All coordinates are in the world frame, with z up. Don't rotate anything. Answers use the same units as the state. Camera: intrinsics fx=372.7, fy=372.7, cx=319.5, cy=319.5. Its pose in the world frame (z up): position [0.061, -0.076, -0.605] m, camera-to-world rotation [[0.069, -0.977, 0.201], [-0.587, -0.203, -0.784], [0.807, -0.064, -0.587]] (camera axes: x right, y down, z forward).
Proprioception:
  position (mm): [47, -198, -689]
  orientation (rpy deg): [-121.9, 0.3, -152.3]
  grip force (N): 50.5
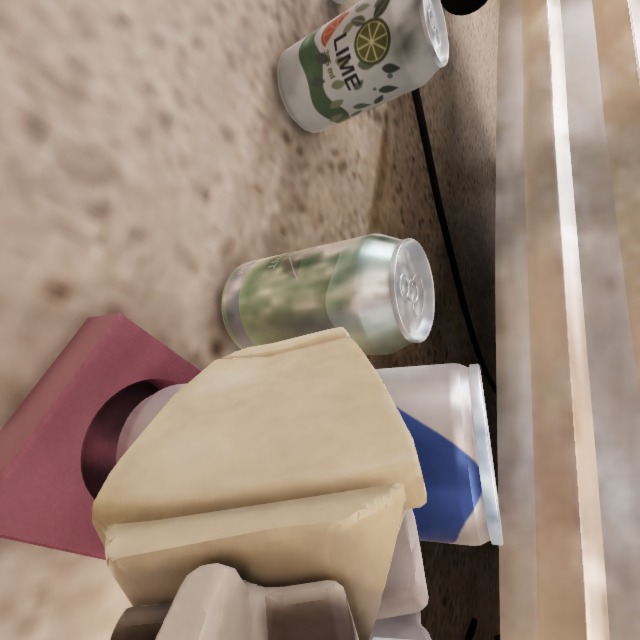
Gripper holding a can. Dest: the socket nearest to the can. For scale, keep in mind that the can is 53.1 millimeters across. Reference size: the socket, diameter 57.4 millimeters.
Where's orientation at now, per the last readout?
[-121.9, 0.3, -152.3]
